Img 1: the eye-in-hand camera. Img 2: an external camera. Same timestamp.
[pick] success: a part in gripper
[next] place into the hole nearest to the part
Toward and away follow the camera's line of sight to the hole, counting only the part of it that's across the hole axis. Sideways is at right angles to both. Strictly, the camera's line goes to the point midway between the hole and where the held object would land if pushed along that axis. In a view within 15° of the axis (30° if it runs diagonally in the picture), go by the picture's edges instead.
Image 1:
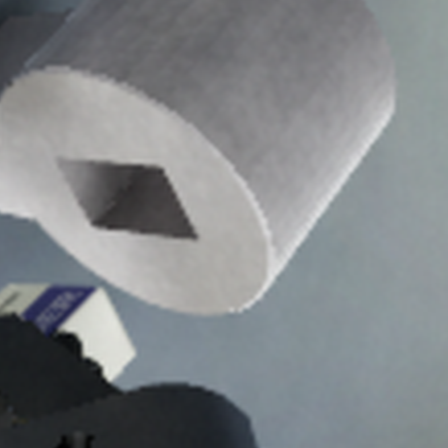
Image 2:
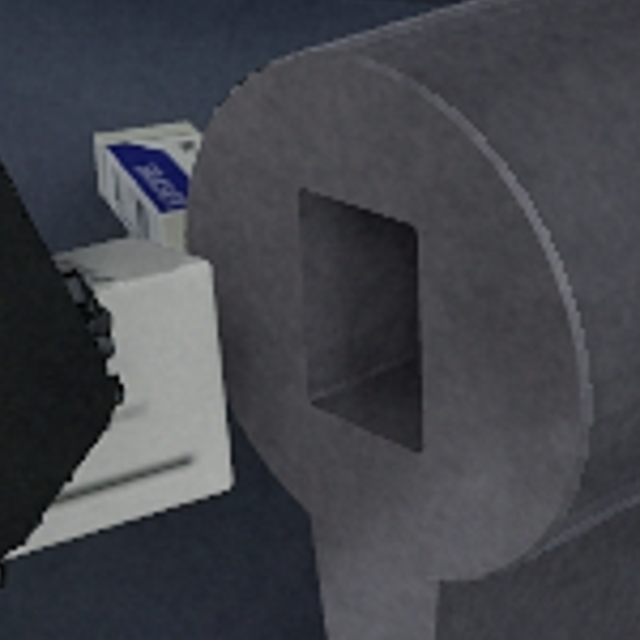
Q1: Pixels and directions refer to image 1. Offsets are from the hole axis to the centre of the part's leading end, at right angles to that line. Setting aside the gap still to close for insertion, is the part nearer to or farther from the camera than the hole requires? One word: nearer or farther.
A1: nearer
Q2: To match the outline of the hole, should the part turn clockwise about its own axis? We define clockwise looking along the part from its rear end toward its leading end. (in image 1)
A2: yes
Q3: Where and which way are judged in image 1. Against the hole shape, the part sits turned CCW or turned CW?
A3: CCW
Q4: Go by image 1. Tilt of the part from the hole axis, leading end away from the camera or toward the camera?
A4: away
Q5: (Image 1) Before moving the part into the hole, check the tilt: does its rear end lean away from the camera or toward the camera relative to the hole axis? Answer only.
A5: toward
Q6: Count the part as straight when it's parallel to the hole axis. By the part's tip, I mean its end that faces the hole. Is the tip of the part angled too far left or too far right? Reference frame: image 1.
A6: Too far right
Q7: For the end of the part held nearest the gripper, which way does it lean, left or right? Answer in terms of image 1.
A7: left
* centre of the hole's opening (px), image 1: (125, 198)
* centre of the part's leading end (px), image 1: (71, 317)
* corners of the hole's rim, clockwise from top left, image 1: (52, 157), (162, 166), (200, 241), (91, 227)
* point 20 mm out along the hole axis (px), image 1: (41, 301)
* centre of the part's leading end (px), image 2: (185, 358)
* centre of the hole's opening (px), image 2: (359, 319)
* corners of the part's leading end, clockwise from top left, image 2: (136, 233), (213, 259), (236, 490), (159, 448)
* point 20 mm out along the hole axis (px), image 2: (166, 398)
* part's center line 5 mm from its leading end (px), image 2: (126, 374)
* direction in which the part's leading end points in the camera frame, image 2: [0.90, -0.18, 0.39]
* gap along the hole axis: 19.8 mm
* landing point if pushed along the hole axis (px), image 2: (378, 281)
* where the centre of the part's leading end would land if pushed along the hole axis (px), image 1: (154, 213)
